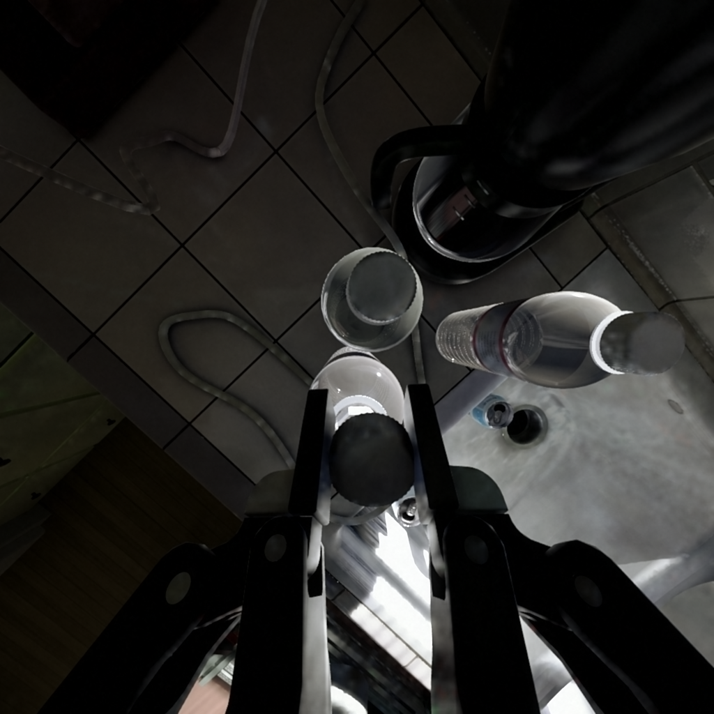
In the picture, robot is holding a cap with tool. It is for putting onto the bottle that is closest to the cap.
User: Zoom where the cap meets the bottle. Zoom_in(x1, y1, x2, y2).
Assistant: zoom_in(300, 370, 440, 510)
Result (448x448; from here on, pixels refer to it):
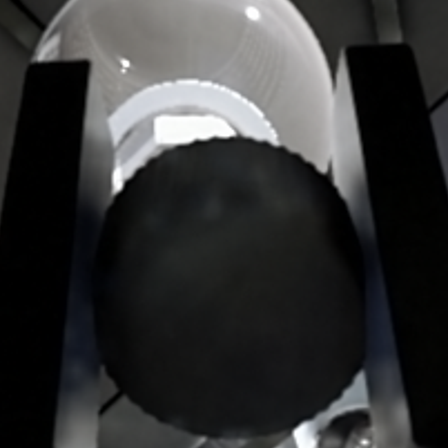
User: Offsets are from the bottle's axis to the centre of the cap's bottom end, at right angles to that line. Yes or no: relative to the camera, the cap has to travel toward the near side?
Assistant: No
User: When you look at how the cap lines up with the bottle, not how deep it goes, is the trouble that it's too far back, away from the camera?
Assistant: No
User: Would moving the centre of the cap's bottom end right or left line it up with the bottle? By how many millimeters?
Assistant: 4.2 mm left
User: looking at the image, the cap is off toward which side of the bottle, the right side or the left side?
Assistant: the right side
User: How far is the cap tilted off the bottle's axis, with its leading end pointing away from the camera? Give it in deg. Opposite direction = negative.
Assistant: -5
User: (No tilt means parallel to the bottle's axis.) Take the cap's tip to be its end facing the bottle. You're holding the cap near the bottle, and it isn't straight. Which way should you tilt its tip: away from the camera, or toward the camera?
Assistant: away
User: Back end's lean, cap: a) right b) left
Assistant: b
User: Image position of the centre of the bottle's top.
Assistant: x=188, y=211
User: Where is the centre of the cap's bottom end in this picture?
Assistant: x=228, y=256
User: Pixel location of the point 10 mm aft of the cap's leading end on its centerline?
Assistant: x=230, y=313
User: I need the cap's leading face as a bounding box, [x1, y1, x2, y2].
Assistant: [98, 133, 360, 371]
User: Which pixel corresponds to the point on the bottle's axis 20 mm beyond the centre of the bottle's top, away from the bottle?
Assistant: x=195, y=284
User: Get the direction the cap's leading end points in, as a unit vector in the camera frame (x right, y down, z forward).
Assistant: [0.03, -0.20, 0.98]
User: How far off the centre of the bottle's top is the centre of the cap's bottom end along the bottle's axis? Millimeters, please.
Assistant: 22.7 mm
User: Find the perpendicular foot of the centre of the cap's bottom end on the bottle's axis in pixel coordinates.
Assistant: x=197, y=296
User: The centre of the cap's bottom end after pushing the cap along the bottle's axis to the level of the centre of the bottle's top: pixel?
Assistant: x=213, y=178
